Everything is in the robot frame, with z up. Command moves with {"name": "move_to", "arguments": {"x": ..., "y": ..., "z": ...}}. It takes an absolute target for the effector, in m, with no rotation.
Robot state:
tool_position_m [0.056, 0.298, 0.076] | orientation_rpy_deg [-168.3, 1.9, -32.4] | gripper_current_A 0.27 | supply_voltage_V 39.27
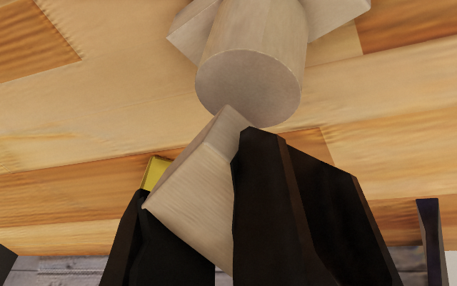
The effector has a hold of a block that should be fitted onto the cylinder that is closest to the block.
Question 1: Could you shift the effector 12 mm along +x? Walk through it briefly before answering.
Now at [0.056, 0.298, 0.076]
Move by [0.012, 0.000, 0.000]
x: 0.056 + 0.012 = 0.068
y: 0.298 + 0.000 = 0.298
z: 0.076 + 0.000 = 0.076
=> {"name": "move_to", "arguments": {"x": 0.068, "y": 0.298, "z": 0.076}}
